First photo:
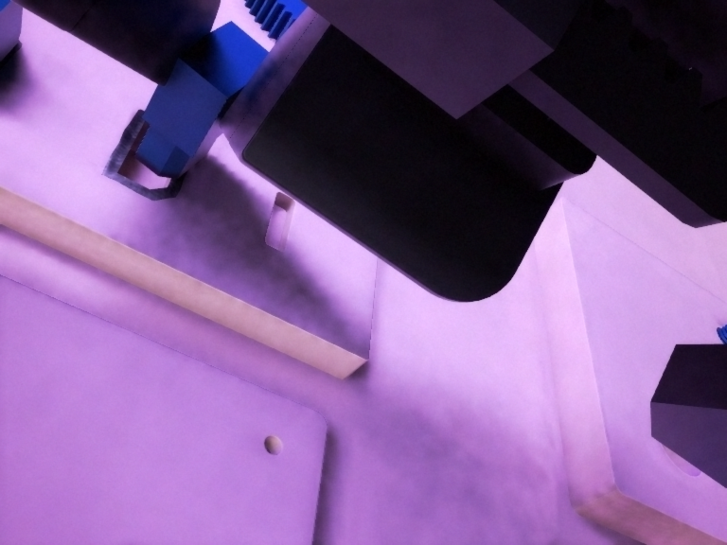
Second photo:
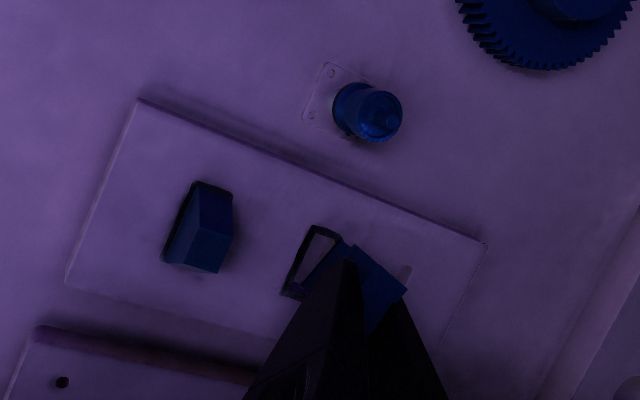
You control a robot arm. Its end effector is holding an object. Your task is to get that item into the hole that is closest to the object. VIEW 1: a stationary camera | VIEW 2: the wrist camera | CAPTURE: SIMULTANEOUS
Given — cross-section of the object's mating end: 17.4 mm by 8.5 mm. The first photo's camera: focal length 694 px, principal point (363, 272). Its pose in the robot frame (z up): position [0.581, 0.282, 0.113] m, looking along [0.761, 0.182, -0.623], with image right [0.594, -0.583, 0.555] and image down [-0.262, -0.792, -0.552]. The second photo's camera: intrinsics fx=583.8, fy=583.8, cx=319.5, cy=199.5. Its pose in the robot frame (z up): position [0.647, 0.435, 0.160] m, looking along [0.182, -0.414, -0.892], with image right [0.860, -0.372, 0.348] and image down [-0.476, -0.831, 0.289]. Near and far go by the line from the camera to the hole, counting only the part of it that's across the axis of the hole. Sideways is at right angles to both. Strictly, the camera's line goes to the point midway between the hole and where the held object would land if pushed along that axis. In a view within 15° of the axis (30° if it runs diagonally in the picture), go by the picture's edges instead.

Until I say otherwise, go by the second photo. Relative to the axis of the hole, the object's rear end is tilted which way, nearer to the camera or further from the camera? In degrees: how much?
1 degree nearer
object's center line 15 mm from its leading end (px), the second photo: (350, 291)
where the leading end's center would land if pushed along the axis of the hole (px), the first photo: (170, 160)
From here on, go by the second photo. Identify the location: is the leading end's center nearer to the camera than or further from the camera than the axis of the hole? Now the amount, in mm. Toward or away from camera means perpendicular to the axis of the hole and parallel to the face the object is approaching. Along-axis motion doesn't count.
2.4 mm further
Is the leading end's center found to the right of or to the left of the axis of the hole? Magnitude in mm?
2.4 mm right
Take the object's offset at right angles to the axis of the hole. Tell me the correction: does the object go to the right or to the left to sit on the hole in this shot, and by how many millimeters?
To the left, 2.4 millimeters
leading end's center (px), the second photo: (330, 269)
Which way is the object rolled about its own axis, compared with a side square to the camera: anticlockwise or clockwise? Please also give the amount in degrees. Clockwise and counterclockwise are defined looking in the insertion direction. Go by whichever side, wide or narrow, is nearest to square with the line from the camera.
7 degrees anticlockwise
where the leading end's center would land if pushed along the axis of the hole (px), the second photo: (326, 266)
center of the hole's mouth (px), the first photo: (154, 156)
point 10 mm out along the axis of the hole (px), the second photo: (328, 280)
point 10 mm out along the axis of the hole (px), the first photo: (173, 122)
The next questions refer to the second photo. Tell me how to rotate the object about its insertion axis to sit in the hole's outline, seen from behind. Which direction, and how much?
Counterclockwise, 17 degrees
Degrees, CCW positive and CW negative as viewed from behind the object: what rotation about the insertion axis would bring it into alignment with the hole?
17°
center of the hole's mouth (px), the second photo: (315, 266)
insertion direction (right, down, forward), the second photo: [-0.35, -0.29, 0.89]
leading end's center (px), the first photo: (175, 152)
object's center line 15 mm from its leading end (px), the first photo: (206, 98)
